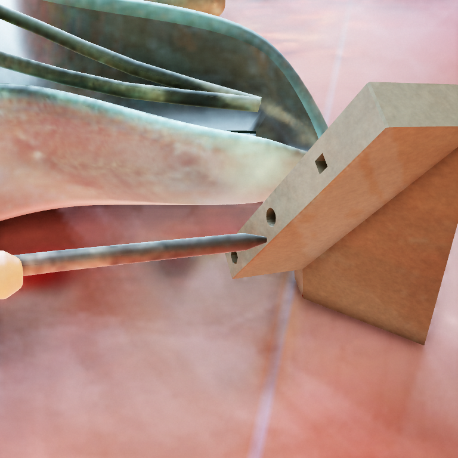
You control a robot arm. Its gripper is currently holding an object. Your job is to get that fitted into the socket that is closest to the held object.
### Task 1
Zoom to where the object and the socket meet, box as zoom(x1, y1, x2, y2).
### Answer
zoom(150, 160, 320, 330)
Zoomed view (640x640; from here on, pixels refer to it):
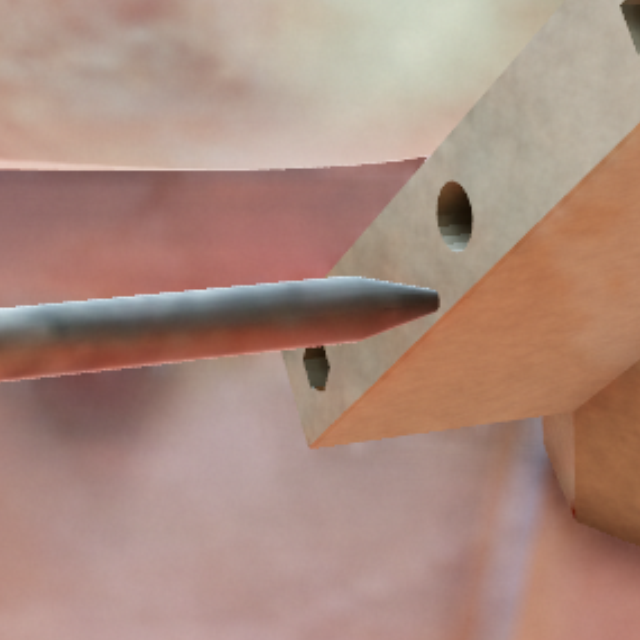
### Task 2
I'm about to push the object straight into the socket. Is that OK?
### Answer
Not yet. Tilt the object's tail end 3° away from the camera, pivoting on its leading end. Move the object 7 mm up in the image and 3 mm away from the camera. Then guide it straight in.
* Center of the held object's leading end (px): (434, 300)
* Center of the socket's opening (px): (454, 216)
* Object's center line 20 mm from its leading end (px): (225, 320)
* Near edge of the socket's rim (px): (472, 213)
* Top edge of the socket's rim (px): (450, 180)
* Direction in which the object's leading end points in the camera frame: [0.88, -0.07, 0.48]
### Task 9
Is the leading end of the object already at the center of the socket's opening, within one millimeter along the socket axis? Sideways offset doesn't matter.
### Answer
No
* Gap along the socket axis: 4 mm
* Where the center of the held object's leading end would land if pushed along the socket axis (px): (478, 295)
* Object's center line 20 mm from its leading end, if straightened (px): (220, 325)
